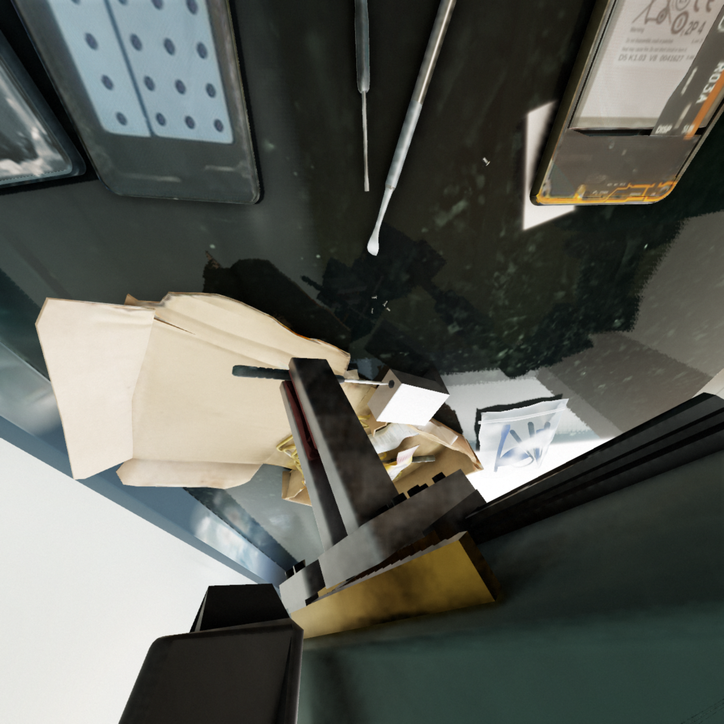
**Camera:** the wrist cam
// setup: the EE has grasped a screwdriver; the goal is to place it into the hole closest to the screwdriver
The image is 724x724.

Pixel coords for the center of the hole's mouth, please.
(391, 384)
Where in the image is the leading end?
(388, 383)
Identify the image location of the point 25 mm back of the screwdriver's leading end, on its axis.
(354, 381)
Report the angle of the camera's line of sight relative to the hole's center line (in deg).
48
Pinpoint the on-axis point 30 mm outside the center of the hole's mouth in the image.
(351, 375)
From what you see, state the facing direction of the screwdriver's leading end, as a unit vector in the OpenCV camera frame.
[0.82, 0.12, 0.56]
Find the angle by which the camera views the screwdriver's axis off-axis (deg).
49
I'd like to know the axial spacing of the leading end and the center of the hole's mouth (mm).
3.1
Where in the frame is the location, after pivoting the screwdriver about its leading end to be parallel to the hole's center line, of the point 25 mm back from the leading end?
(354, 376)
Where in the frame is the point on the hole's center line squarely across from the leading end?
(387, 383)
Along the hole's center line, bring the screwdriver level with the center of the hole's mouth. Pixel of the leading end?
(391, 384)
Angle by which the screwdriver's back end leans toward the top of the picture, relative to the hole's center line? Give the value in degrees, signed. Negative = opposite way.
-6
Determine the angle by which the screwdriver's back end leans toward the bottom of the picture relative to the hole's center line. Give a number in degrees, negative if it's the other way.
6
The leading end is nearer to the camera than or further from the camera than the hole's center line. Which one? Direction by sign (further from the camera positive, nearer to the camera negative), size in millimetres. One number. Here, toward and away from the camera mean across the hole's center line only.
-0.3
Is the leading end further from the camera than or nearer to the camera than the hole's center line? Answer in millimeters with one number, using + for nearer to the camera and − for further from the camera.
0.3
